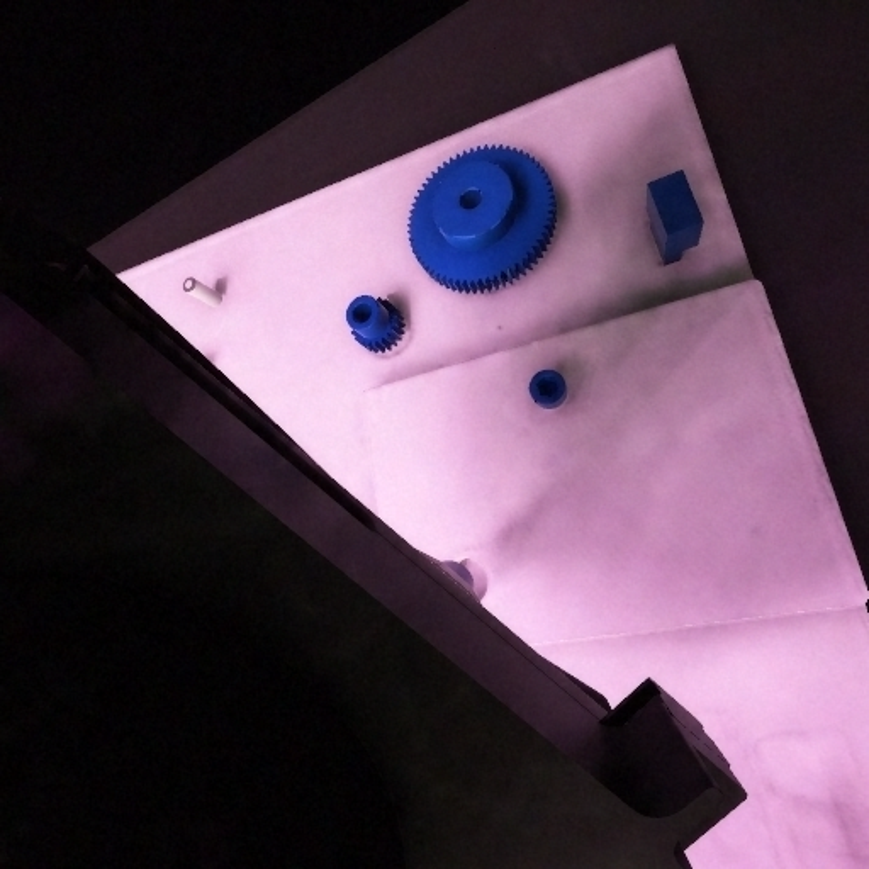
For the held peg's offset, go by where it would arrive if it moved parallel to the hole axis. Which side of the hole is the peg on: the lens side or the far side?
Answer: the lens side
